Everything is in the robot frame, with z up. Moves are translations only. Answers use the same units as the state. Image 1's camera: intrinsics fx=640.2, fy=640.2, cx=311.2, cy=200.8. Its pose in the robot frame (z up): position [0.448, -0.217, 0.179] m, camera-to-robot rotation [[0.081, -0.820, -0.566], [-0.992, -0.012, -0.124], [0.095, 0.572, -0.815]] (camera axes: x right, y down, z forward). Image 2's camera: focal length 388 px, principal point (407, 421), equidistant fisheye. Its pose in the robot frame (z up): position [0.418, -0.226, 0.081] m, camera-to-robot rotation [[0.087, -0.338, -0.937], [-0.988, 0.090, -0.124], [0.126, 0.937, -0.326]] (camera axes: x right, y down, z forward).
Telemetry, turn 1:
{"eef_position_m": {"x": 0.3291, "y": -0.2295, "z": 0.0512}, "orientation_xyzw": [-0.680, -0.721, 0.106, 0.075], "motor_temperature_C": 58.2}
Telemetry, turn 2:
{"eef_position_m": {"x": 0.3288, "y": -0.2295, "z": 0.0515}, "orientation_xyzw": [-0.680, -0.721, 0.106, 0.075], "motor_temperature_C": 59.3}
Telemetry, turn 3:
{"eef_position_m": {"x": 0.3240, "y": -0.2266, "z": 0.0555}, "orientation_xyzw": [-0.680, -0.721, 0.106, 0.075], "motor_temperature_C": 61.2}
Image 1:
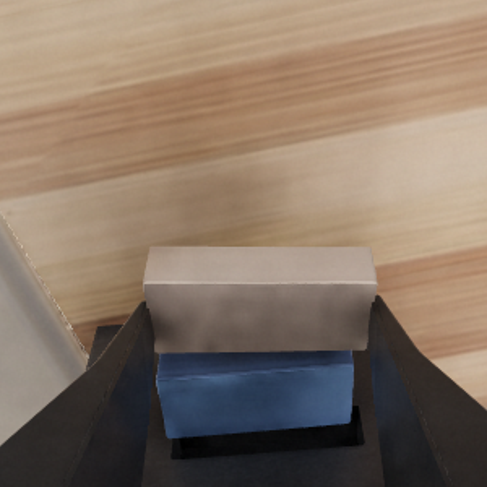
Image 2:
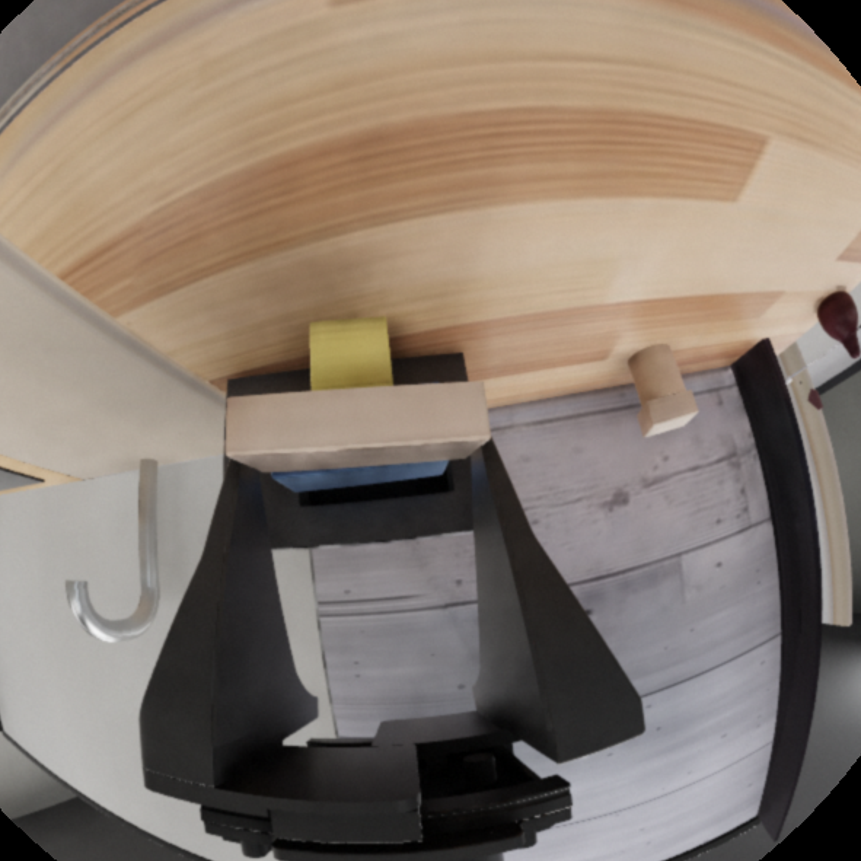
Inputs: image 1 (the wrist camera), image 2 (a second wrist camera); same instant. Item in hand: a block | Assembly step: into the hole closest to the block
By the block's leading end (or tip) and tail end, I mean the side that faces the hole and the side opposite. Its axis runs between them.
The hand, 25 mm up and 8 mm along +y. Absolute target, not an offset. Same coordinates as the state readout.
{"x": 0.3240, "y": -0.2186, "z": 0.0805}
